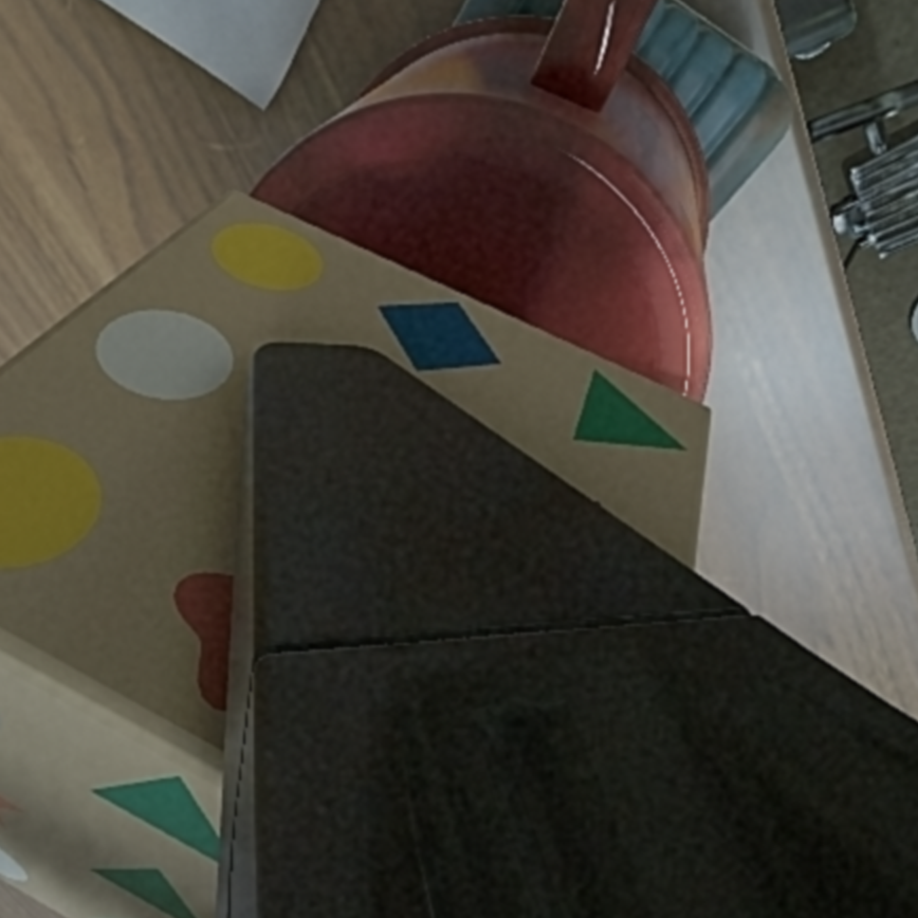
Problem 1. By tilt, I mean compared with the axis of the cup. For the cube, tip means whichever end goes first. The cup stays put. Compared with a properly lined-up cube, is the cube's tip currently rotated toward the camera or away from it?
The tip is rotated 10° toward the camera.

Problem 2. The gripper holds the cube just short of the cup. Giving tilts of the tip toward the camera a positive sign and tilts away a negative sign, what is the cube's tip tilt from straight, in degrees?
+10°

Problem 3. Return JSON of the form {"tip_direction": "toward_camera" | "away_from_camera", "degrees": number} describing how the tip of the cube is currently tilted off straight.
{"tip_direction": "toward_camera", "degrees": 10}

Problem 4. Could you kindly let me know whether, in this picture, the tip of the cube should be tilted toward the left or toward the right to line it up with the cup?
The tip should be tilted toward the left.

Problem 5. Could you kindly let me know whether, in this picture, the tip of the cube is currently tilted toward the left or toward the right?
The tip is tilted toward the right.

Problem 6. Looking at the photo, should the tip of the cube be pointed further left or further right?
It should be pointed further left.
